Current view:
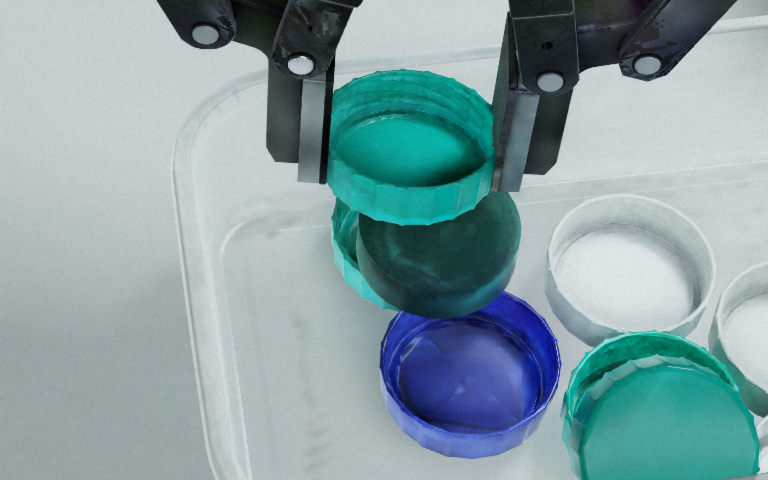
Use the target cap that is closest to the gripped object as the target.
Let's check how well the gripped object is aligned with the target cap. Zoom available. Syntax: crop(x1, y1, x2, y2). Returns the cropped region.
crop(120, 10, 570, 460)
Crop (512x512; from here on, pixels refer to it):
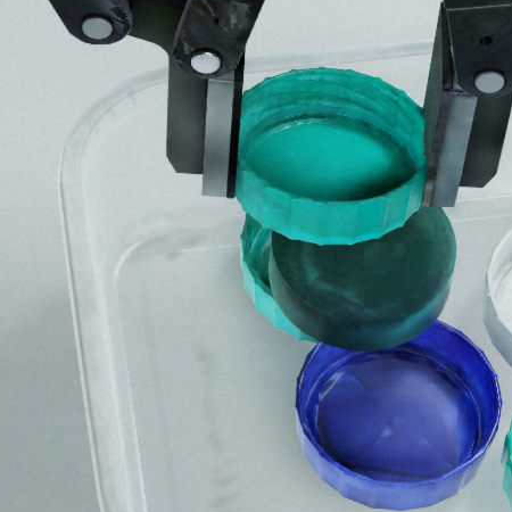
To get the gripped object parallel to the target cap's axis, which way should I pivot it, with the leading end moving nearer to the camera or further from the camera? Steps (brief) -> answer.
If it were straight, the gripped object would be seen about 37° from end-on
It's seen about 48° from end-on
Its top leans 48 - 37 = 11° further from the camera, so its leading end points nearer to the camera
Final answer: further
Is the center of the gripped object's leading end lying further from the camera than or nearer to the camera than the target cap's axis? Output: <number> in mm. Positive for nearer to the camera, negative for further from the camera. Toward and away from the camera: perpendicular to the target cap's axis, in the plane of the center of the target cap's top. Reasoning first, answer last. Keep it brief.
Leading end at (326, 178), target cap at (364, 242)
Gap along the axis ≈ 13.3 mm
Pushed straight on, it lands at (321, 217)
Its miss has a component of 19.8 px further from the camera
Scale that way ≈ 4.02 px/mm
Offset = 19.8 / 4.02 = 4.9 mm
Final answer: -4.9
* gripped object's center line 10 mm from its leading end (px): (330, 140)
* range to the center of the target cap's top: 39.0 cm
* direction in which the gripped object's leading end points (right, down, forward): [-0.07, 0.70, 0.71]
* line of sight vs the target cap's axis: 35 deg
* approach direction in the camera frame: [-0.05, 0.56, 0.83]
